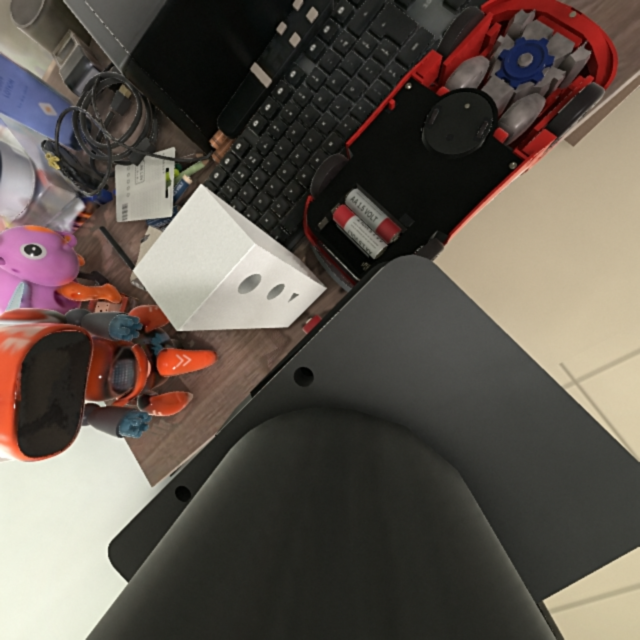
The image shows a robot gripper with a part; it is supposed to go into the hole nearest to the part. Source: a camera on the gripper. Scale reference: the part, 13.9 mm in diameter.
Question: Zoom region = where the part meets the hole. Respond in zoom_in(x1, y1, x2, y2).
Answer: zoom_in(240, 250, 340, 350)
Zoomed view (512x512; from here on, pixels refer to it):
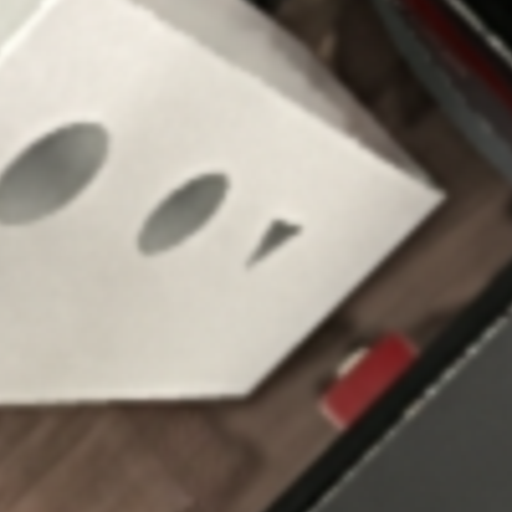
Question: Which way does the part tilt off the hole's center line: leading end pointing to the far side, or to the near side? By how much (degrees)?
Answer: 7 degrees to the near side
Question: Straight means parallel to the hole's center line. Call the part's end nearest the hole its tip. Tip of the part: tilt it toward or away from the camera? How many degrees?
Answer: Away, 7°
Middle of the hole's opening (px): (183, 214)
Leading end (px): (350, 360)
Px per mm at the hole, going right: 7.3
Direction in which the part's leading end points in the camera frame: [-0.69, -0.72, 0.07]
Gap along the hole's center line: 31.8 mm
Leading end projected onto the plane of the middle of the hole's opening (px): (197, 187)
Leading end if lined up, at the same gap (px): (333, 384)
